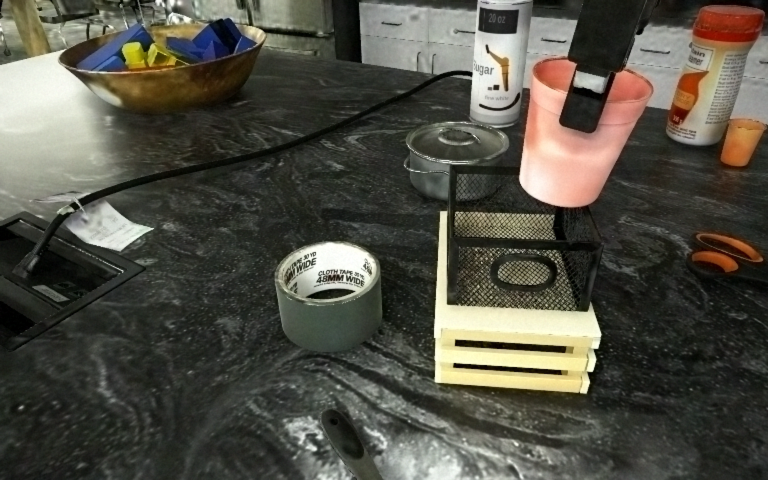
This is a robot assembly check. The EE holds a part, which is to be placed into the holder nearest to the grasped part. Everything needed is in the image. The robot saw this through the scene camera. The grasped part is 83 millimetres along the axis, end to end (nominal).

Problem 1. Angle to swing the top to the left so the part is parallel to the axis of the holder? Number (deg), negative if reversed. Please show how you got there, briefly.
Lower end at x=557, y=187
30 mm back along its center line: x=568, y=150
If it were straight, that would be at x=564, y=149
The difference has a component of 4.7 px to the right
At about 1.5 px/mm, that's 4.7 / 1.5 = 3.1 mm
Its top leans asin(3.1 / 30) = 6° that way, so its lower end points to the left
So: +6
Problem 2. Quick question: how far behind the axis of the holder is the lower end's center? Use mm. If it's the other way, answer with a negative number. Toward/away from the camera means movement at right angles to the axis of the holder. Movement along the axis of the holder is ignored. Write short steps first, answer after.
Lower end at x=557, y=187, holder at x=517, y=198
Gap along the axis ≈ 5.9 mm
Pushed straight in, it lands at x=556, y=194
Its miss has a component of 9.1 px away from the viewer
Scale that way ≈ 0.64 px/mm
Offset = 9.1 / 0.64 = 14.2 mm
So: +14.2
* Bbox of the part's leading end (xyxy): [519, 168, 596, 208]
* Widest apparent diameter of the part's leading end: 79 px
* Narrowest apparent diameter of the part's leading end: 37 px
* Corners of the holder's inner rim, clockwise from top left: x=451, y=165, x=569, y=168, x=601, y=241, x=452, y=236
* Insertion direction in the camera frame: [0.02, 0.83, 0.55]
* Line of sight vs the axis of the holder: 62°
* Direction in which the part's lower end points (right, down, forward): [-0.06, 0.79, 0.61]
